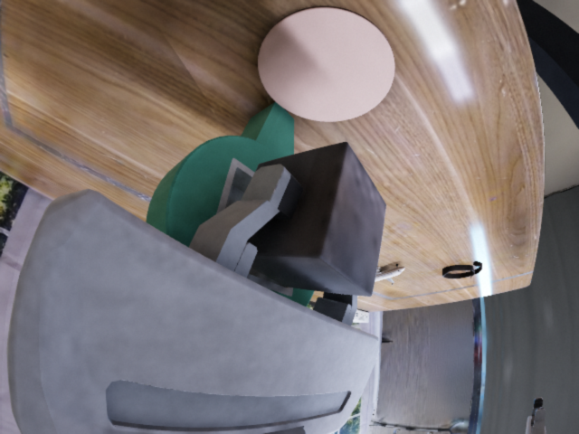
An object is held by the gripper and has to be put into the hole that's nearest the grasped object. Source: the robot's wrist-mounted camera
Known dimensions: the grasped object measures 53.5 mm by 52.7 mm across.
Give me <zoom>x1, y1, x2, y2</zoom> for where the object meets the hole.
<zoom>130, 90, 370, 330</zoom>
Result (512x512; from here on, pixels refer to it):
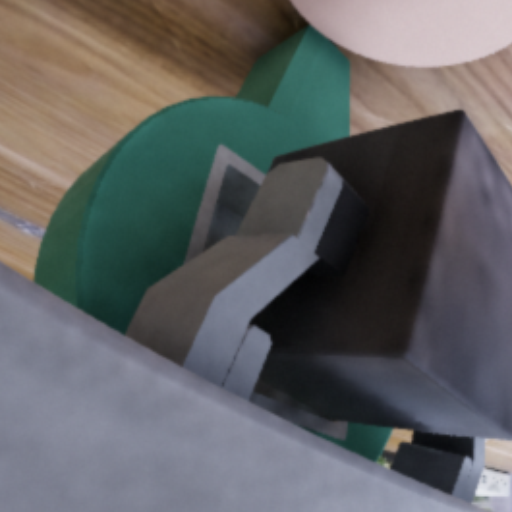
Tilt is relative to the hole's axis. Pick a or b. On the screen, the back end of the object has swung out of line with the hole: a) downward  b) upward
a
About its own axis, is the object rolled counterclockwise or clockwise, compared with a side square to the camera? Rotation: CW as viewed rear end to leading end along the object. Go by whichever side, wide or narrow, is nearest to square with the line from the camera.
Clockwise
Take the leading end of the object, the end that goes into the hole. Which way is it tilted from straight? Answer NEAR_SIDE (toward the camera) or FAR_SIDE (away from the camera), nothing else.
FAR_SIDE
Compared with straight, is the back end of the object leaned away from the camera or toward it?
Toward the camera
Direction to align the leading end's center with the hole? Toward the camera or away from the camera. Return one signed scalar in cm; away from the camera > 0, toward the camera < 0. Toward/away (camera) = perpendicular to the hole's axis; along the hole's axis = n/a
0.1
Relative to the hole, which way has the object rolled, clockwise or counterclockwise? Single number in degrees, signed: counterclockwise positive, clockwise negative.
-4
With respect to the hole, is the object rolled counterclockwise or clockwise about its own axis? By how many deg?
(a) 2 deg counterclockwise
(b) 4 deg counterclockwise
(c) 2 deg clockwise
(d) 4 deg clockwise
d
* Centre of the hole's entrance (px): (283, 297)
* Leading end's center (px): (304, 294)
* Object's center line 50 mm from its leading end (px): (475, 286)
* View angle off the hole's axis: 45 deg
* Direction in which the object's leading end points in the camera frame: [-0.77, 0.06, 0.64]
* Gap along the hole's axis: 0.8 cm
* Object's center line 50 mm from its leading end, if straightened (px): (470, 245)
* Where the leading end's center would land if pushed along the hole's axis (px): (282, 300)
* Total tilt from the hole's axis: 10 deg
